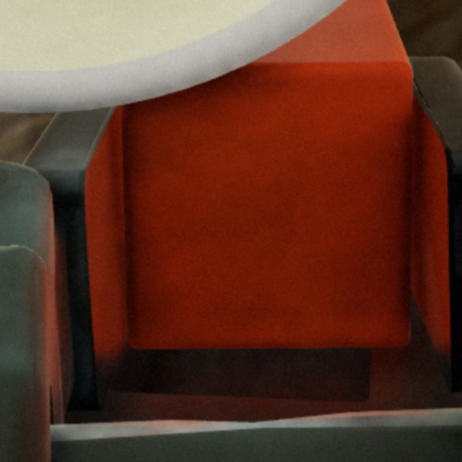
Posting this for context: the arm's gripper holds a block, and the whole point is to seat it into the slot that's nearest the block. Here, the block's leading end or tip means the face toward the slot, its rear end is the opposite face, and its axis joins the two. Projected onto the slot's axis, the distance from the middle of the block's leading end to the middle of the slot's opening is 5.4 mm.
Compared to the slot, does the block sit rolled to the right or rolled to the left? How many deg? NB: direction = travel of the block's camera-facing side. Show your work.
Across its leading end, its midline runs from (157, 232) to (386, 230)
Matched to the slot, that would run from (159, 227) to (386, 234)
So it's rolled about 5° to the right
So: 5 degrees right
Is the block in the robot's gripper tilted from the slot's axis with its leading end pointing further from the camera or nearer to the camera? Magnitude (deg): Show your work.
If it were straight, the block would be seen about 71° from end-on
It's seen about 67° from end-on
Its rear end leans 71 - 67 = 4° nearer to the camera, so its leading end points further from the camera
So: 4 degrees further
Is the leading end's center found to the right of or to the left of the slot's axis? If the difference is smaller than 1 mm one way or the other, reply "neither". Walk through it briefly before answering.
Leading end at (272, 231), slot at (251, 280)
Gap along the axis ≈ 5.4 mm
Pushed straight in, it lands at (272, 273)
Its miss has a component of 21.0 px to the right
Scale that way ≈ 8.09 px/mm
Offset = 21.0 / 8.09 = 2.6 mm
So: right
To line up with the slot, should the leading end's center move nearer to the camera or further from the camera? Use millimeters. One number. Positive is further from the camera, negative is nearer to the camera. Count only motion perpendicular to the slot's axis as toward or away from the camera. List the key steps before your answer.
Leading end at (272, 231), slot at (251, 280)
Gap along the axis ≈ 5.4 mm
Pushed straight in, it lands at (272, 273)
Its miss has a component of 6.4 px further from the camera
Scale that way ≈ 3.01 px/mm
Offset = 6.4 / 3.01 = 2.1 mm
So: -2.1
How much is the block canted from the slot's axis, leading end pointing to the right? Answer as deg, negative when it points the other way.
0
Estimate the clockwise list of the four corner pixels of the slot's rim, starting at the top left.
(175, 201), (378, 206), (368, 402), (62, 389)
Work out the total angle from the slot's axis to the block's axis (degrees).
5
